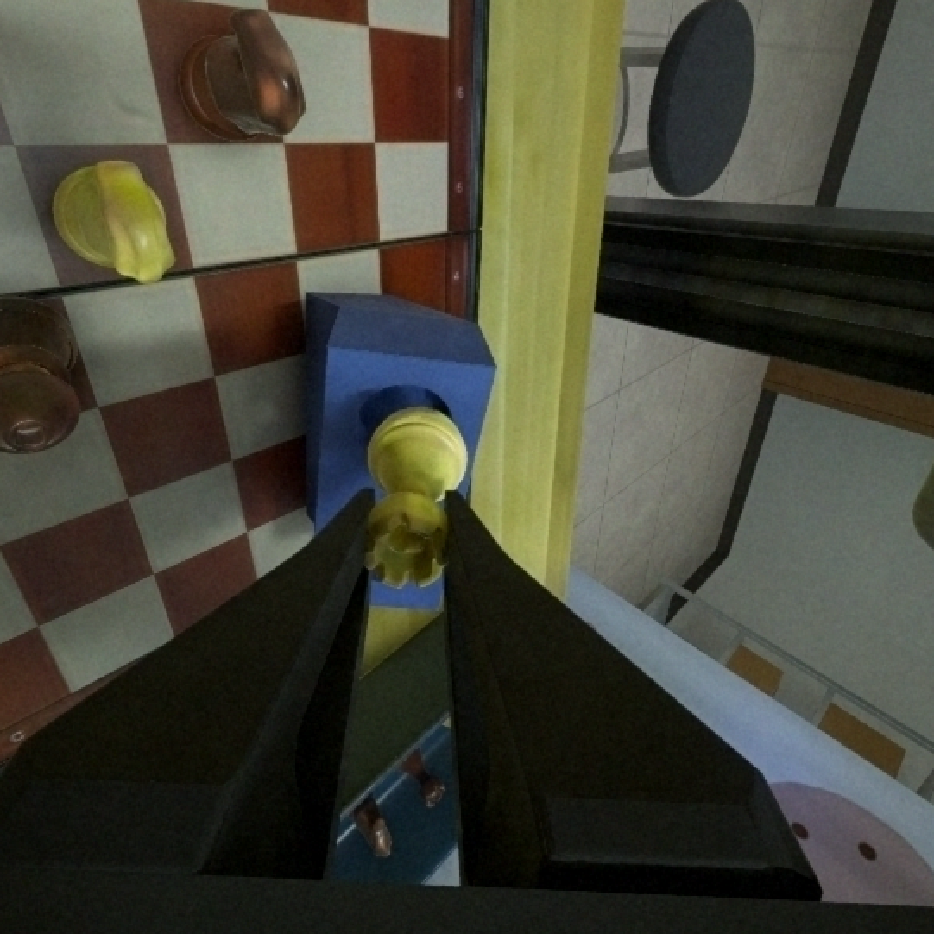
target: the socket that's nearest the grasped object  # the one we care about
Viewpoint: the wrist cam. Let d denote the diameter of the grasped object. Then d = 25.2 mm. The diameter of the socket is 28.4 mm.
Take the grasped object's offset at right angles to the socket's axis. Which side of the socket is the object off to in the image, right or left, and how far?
Right, 4 mm
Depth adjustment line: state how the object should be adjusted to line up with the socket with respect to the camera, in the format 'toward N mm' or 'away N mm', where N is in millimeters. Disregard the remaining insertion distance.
away 2 mm
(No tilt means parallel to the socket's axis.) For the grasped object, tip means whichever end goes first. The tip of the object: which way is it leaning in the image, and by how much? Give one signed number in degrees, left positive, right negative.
-5.7°
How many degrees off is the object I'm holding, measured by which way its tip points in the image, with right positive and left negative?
5.7°
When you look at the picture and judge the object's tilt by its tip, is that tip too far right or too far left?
The tip is too far right.
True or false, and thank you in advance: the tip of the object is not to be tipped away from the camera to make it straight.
True
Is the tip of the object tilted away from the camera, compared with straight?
Yes
